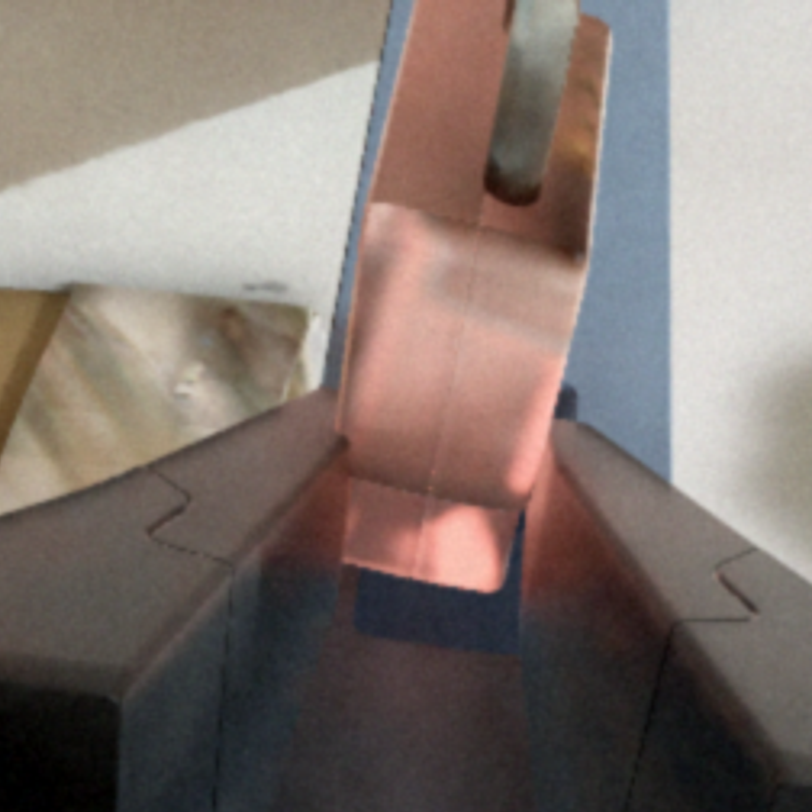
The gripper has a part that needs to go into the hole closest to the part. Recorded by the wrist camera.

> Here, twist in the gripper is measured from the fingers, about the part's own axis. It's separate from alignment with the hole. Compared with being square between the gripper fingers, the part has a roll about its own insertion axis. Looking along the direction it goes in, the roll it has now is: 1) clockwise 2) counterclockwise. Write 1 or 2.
1

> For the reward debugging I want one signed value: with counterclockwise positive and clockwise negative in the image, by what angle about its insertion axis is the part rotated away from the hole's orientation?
-2°

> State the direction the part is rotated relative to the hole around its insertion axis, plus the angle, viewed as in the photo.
clockwise, 2°

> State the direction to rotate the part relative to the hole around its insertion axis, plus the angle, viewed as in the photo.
counterclockwise, 2°

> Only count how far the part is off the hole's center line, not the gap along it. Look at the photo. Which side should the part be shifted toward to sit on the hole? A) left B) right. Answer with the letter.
B

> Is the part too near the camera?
Yes
